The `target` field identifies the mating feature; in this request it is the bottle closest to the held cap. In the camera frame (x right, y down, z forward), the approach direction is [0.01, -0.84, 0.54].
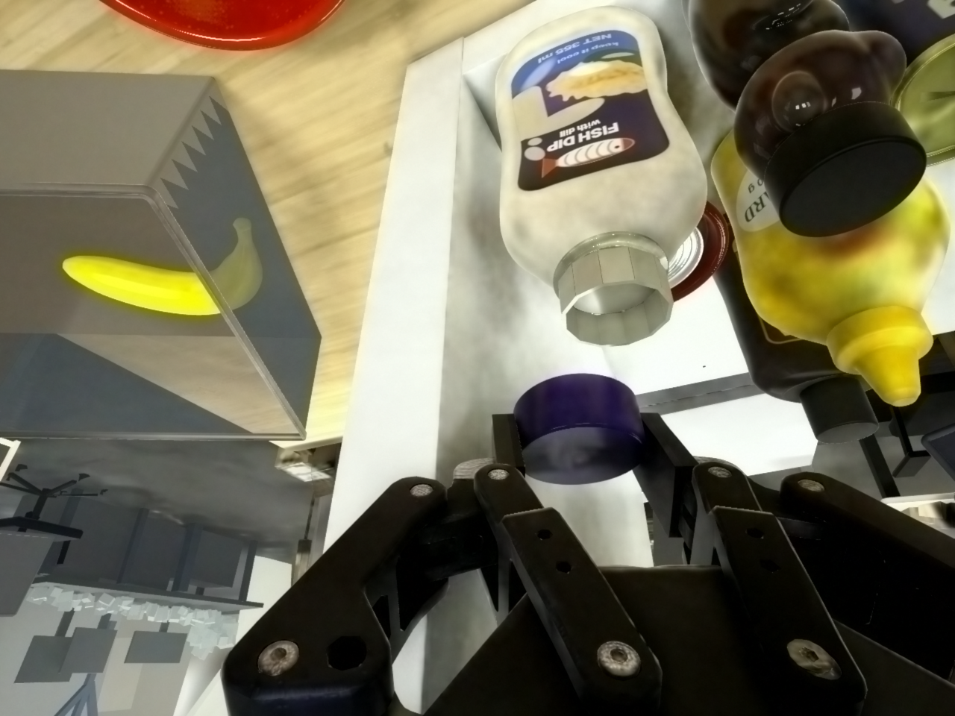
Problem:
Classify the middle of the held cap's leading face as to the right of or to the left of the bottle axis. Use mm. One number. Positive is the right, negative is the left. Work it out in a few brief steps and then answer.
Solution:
Leading end at (573, 409), bottle at (616, 317)
Gap along the axis ≈ 26.6 mm
Pushed straight on, it lands at (566, 342)
Its miss has a component of 52.9 px to the left
Scale that way ≈ 2.99 px/mm
Offset = 52.9 / 2.99 = 17.7 mm
So: -17.7
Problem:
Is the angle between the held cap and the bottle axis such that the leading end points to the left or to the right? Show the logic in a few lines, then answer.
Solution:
Leading end at (573, 409)
10 mm back along its center line: (577, 436)
If it were straight, that would be at (576, 437)
The difference has a component of 1.3 px to the right
At about 3.2 px/mm, that's 1.3 / 3.2 = 0.4 mm
Its tail end leans asin(0.4 / 10) = 2° that way, so its leading end points to the left
So: left
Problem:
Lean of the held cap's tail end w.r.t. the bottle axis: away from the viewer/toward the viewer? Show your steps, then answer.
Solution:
Leading end at (573, 409)
10 mm back along its center line: (577, 436)
If it were straight, that would be at (576, 437)
The difference has a component of 1.1 px toward the viewer
At about 1.29 px/mm, that's 1.1 / 1.29 = 0.9 mm
Its tail end leans asin(0.9 / 10) = 5° that way, so its leading end points away from the viewer
So: toward
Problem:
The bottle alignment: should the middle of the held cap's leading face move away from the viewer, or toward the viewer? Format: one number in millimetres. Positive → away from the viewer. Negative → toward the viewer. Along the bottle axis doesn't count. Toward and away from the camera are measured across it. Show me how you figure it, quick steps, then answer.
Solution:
Leading end at (573, 409), bottle at (616, 317)
Gap along the axis ≈ 26.6 mm
Pushed straight on, it lands at (566, 342)
Its miss has a component of 18.4 px away from the viewer
Scale that way ≈ 1.66 px/mm
Offset = 18.4 / 1.66 = 11.1 mm
So: -11.1
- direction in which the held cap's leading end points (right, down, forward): [-0.01, -0.79, 0.61]
